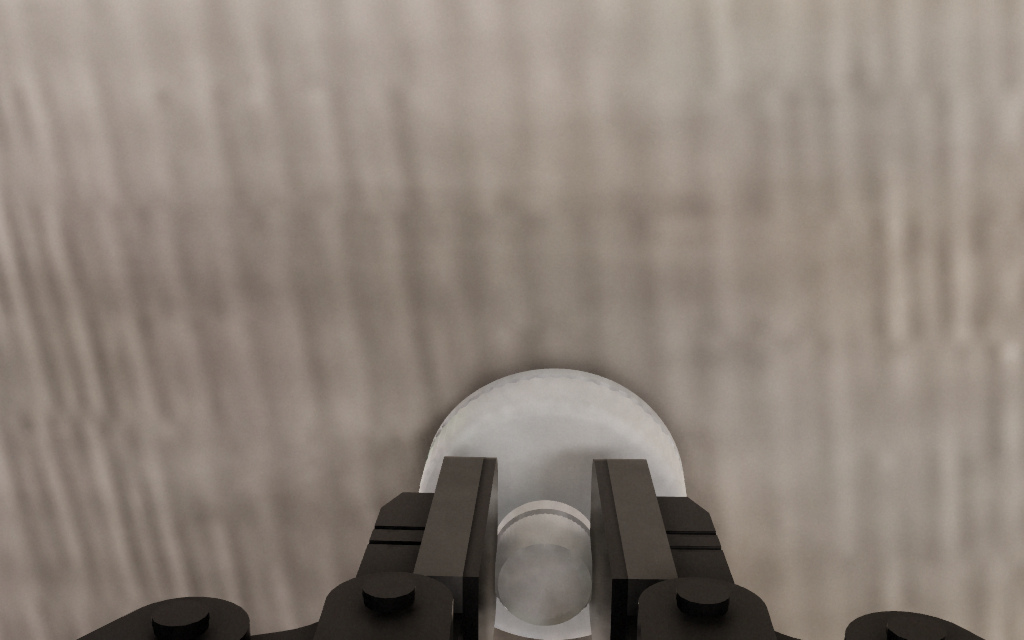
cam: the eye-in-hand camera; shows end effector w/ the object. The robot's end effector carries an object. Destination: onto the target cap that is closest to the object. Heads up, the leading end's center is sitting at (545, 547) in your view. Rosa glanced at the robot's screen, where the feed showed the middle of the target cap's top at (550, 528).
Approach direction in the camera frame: [0.05, -0.32, 0.94]
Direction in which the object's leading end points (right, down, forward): [0.04, -0.30, 0.95]
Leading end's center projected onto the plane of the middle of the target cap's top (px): (546, 527)
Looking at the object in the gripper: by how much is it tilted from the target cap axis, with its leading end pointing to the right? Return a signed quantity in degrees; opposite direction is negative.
-0.8
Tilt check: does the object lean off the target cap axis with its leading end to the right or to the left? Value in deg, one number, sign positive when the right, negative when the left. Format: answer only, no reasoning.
-0.8
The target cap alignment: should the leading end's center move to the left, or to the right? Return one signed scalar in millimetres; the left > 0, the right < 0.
-0.6
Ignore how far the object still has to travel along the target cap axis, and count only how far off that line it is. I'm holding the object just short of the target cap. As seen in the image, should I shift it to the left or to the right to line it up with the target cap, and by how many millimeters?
To the right, 0.6 mm
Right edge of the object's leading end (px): (597, 549)
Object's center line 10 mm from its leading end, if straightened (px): (543, 586)
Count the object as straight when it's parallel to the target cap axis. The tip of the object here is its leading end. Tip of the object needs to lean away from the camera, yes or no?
No
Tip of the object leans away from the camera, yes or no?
Yes
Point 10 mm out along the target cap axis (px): (549, 565)
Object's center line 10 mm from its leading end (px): (544, 584)
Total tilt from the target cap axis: 1.8°
